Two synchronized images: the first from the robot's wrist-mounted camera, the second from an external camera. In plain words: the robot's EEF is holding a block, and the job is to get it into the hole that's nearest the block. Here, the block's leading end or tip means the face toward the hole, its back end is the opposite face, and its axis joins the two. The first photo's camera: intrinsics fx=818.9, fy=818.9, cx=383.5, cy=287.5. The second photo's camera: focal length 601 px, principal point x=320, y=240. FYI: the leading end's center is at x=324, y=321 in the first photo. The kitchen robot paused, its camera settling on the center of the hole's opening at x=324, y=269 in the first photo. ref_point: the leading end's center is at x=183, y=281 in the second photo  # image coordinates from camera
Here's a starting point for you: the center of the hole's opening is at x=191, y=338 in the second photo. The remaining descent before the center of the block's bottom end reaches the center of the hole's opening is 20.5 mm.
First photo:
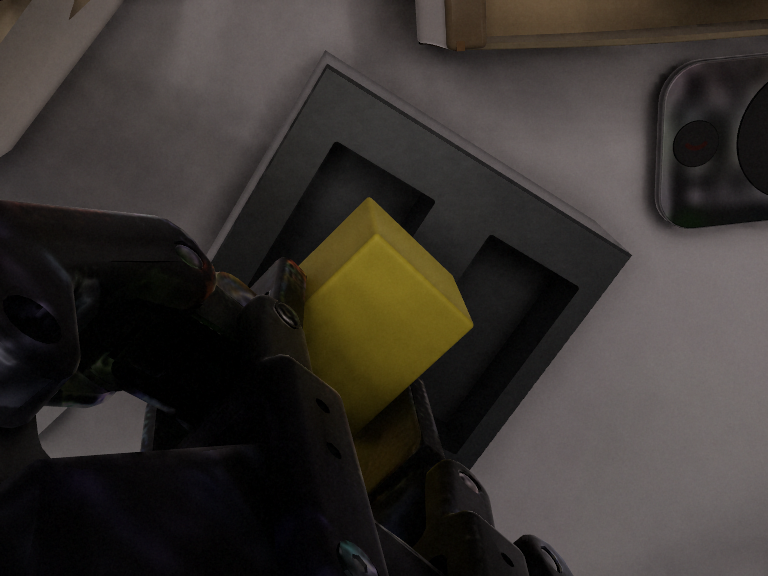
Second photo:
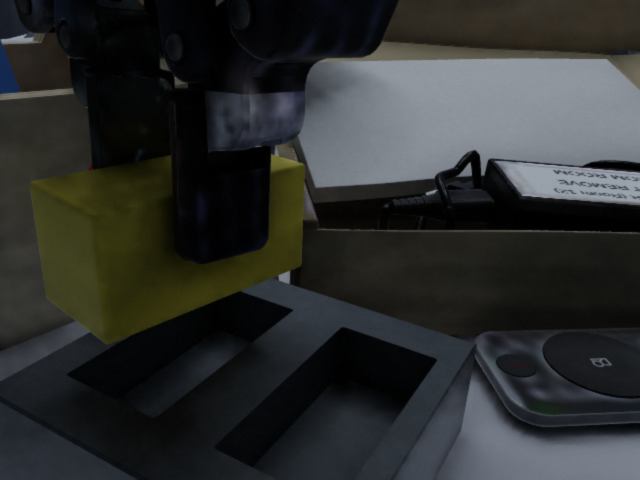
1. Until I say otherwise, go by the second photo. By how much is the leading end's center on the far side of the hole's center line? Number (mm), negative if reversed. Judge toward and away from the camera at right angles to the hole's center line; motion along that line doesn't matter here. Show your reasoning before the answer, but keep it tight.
The second photo: leading end at x=183, y=281, hole at x=191, y=338
The first photo: leading end at x=324, y=321, hole at x=324, y=269
Let g be the gap along the axis, d the offset away from the second photo's camera, and s the offset to the right in the second photo
s ≈ -1.6 mm
In the second photo it looks 14.4 mm out along the axis: 0.84 g + 0.54 d = 14.4
In the first photo it looks 12.3 mm out along the axis: 0.35 g - 0.93 d - 0.15 s = 12.3
Solving: g = 20.5 mm, d = -5.2 mm
So: -5.2
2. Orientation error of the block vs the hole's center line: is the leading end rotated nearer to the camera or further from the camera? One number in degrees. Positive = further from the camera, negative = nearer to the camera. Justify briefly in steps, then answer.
If it were straight, the block would be seen about 63° from end-on
It's seen about 64° from end-on
Its back end leans 64 - 63 = 1° further from the camera, so its leading end points nearer to the camera
So: -1
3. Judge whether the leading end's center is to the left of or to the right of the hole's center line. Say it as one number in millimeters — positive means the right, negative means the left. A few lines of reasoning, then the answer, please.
Leading end at x=183, y=281, hole at x=191, y=338
Gap along the axis ≈ 20.5 mm
Pushed straight in, it lands at x=186, y=350
Its miss has a component of 5.9 px to the left
Scale that way ≈ 3.78 px/mm
Offset = 5.9 / 3.78 = 1.6 mm
So: -1.6
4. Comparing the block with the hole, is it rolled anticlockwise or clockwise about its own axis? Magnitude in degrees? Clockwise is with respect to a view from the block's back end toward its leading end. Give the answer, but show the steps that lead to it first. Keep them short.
Across its leading end, its midline runs from x=74, y=321 to x=267, y=251
Matched to the hole, that would run from x=92, y=331 to x=250, y=245
So it's rolled about 13° clockwise
So: 13° clockwise
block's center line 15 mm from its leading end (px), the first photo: x=324, y=349
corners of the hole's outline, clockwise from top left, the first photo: x=335, y=140, x=436, y=201, x=315, y=383, x=218, y=334
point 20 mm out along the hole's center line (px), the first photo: x=326, y=299
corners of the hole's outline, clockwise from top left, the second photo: x=65, y=374, x=217, y=283, x=294, y=309, x=154, y=418
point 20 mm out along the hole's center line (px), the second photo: x=189, y=274
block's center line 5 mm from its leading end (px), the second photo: x=182, y=264
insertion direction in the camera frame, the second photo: [-0.05, 0.92, 0.40]
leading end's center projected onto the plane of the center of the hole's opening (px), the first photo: x=323, y=289
